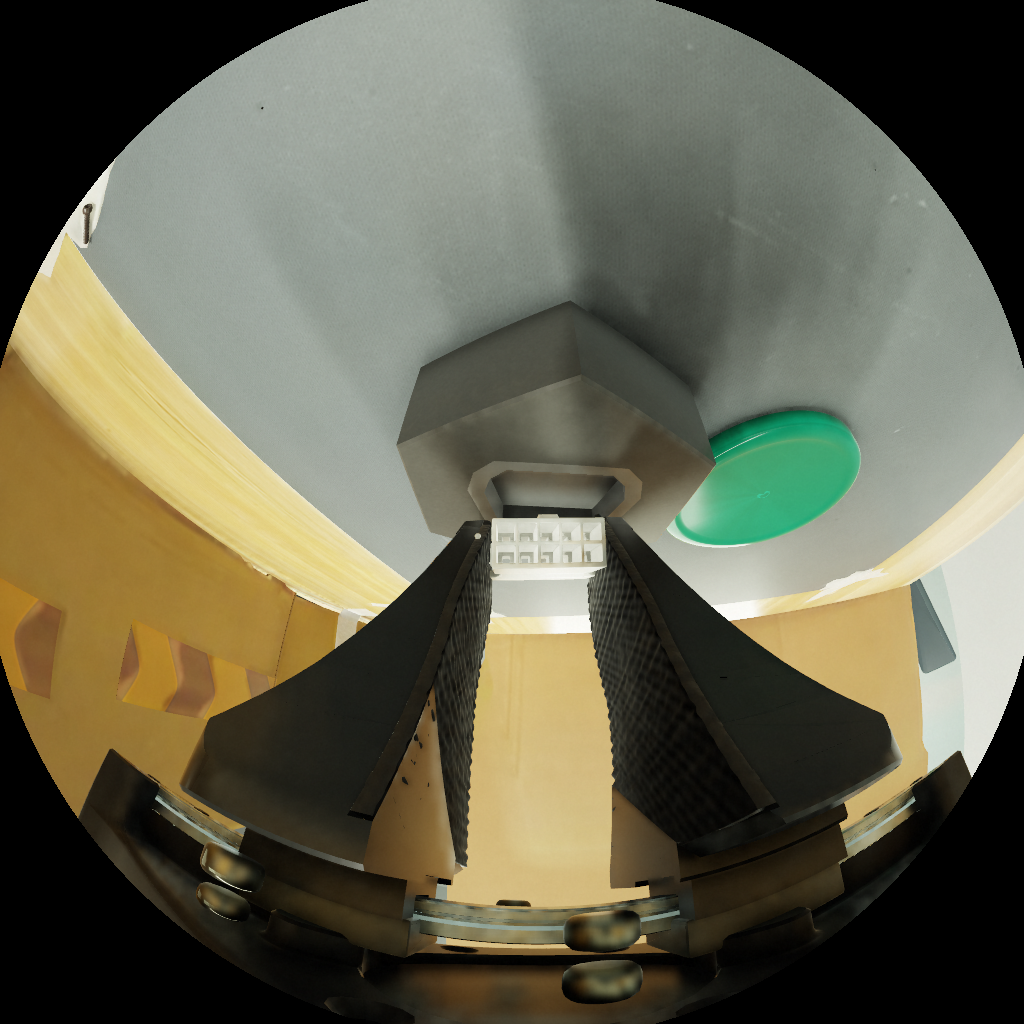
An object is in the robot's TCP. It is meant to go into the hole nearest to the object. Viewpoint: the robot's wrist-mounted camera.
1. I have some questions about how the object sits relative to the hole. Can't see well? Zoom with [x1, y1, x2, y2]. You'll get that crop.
[340, 350, 640, 650]
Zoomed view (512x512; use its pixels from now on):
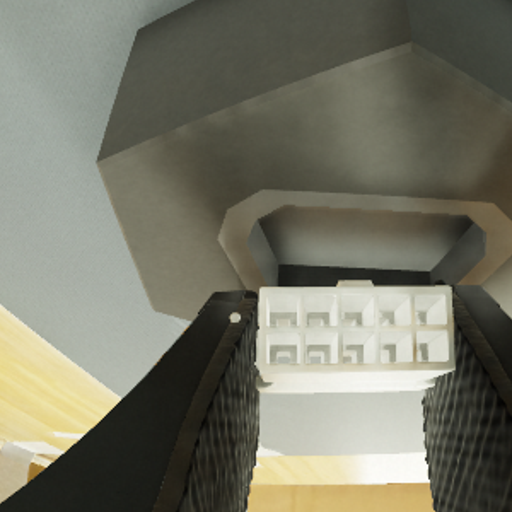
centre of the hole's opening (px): (365, 263)
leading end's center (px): (346, 298)
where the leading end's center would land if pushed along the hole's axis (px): (346, 241)
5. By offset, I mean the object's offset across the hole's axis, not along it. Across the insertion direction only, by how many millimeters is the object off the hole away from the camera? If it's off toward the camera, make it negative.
-6 mm
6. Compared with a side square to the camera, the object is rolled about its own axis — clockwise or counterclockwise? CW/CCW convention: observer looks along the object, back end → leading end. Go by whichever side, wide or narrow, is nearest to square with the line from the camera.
clockwise
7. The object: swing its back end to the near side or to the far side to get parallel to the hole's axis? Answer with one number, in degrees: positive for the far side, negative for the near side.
-15.5
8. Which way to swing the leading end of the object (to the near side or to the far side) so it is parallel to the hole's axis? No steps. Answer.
far side
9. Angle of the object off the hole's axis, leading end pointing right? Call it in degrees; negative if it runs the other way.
-1.3
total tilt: 15.5°
